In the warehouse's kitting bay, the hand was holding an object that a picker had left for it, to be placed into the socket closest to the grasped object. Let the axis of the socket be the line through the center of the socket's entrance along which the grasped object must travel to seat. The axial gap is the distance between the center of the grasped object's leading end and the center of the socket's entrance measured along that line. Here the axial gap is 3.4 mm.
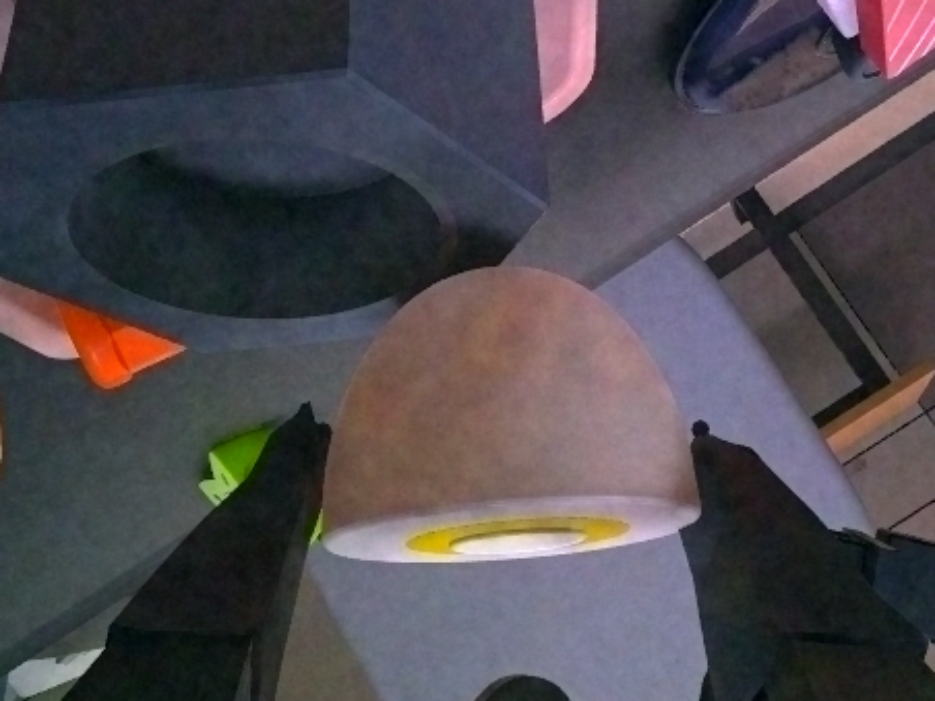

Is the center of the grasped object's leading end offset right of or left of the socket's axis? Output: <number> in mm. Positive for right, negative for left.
26

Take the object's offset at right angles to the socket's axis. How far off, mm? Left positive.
-26 mm

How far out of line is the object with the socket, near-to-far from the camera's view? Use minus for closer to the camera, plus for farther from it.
+2 mm

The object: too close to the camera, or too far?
Too far

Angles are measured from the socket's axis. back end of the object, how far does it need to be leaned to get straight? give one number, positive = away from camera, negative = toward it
-7.6°

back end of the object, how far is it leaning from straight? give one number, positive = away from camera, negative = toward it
+7.6°
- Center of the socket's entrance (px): (261, 240)
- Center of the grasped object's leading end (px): (498, 276)
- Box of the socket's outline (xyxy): [68, 139, 441, 319]
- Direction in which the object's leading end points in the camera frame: [-0.08, -0.92, 0.39]
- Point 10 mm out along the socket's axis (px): (255, 323)
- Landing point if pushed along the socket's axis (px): (497, 250)
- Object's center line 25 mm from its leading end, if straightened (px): (509, 491)
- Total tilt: 7.7°
